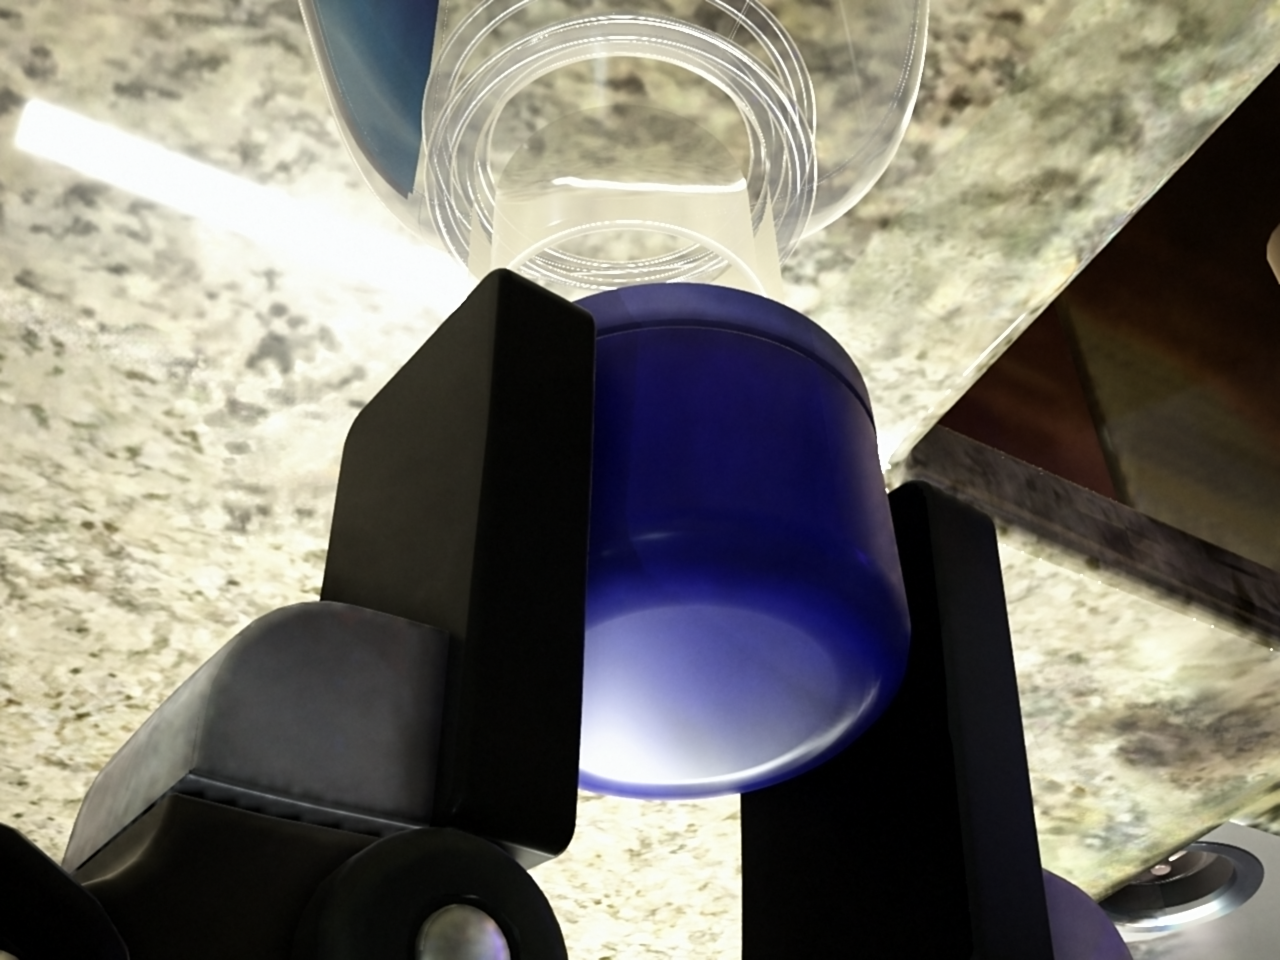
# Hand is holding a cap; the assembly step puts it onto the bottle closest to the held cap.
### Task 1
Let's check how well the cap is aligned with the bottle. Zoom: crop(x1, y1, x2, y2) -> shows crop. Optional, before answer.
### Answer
crop(250, 110, 1010, 870)
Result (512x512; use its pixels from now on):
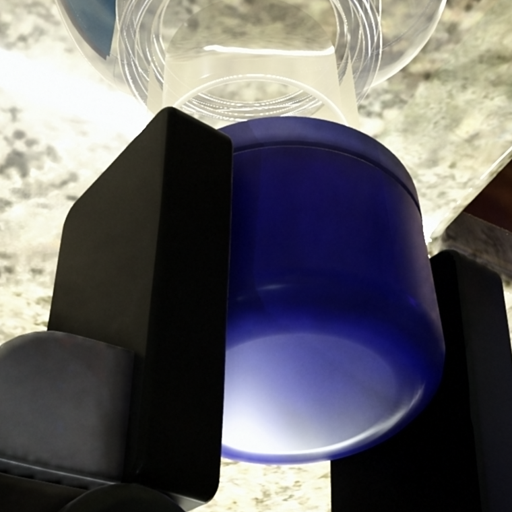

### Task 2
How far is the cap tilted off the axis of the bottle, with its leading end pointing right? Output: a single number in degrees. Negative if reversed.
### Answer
-1

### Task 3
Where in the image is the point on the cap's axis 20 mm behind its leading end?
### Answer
[290, 368]

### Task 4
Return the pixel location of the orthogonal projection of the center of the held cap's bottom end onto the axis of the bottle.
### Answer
[254, 210]

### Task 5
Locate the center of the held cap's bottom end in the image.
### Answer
[279, 221]

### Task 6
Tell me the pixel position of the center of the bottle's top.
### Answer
[253, 155]

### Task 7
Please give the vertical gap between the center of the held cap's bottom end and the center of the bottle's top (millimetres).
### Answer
8.9 mm

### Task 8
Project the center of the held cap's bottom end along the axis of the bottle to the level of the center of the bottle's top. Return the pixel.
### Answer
[276, 166]

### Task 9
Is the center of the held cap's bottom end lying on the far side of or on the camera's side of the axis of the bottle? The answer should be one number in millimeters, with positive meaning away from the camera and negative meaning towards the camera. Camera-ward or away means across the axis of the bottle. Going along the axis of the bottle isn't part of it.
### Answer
1.9

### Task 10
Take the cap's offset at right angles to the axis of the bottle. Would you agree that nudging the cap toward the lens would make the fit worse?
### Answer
No
